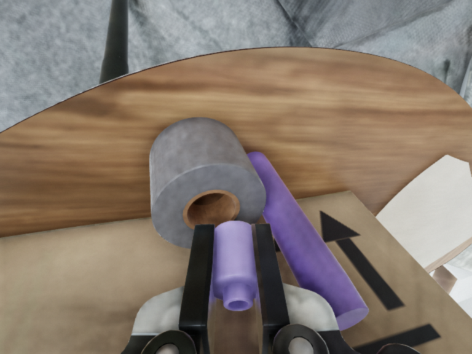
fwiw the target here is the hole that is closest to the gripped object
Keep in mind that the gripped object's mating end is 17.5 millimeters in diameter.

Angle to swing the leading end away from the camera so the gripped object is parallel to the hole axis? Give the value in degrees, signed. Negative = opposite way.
1
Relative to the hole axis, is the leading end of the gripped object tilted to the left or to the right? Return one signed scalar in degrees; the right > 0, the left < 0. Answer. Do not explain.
14
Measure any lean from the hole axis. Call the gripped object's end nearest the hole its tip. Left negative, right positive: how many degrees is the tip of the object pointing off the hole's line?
14°
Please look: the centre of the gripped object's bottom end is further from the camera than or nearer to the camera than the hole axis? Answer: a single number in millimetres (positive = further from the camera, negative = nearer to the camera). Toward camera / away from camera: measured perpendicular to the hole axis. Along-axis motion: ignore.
-2.6
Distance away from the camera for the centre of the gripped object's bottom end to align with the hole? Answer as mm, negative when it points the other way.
2.6
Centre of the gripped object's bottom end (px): (234, 233)
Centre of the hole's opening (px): (212, 212)
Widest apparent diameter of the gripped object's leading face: 43 px
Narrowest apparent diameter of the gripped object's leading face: 26 px
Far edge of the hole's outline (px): (217, 227)
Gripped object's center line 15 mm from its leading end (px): (235, 271)
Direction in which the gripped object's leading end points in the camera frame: [-0.03, -0.67, 0.74]
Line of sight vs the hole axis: 46°
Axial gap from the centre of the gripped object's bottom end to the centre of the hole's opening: 16.2 mm
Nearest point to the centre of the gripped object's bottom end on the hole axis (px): (220, 242)
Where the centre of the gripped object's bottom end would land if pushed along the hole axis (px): (224, 203)
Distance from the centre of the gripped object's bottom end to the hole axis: 6.3 mm
